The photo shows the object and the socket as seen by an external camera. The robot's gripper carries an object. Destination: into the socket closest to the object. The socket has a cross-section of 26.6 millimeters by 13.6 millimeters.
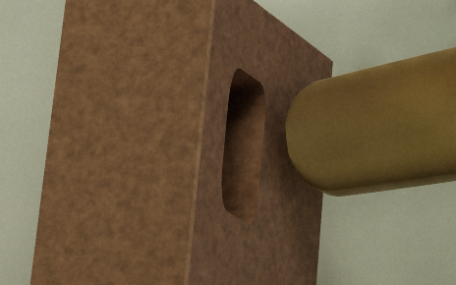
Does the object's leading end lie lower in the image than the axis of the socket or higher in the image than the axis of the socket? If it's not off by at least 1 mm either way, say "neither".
neither

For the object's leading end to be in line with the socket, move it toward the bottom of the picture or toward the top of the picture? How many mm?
Up, 0.6 mm

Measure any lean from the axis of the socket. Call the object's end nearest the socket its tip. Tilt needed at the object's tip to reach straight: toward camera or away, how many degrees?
Away, 8°

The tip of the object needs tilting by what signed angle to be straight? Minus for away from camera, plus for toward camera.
-8°

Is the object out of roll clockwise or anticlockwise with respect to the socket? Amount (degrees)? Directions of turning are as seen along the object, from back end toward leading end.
Anticlockwise, 8 degrees

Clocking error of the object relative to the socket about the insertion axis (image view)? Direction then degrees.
CCW 8 deg

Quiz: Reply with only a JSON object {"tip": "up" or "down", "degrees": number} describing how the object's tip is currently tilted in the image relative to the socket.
{"tip": "down", "degrees": 6}

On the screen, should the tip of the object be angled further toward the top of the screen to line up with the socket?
Yes

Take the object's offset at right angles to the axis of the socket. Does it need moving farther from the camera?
No.

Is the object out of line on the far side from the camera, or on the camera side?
On the far side from the camera, 12.9 mm.
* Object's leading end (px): (295, 145)
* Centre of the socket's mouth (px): (243, 145)
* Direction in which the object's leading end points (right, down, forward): [-0.86, 0.21, 0.47]
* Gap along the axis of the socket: 3.6 mm
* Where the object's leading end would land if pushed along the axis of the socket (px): (277, 146)
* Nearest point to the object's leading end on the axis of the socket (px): (261, 144)
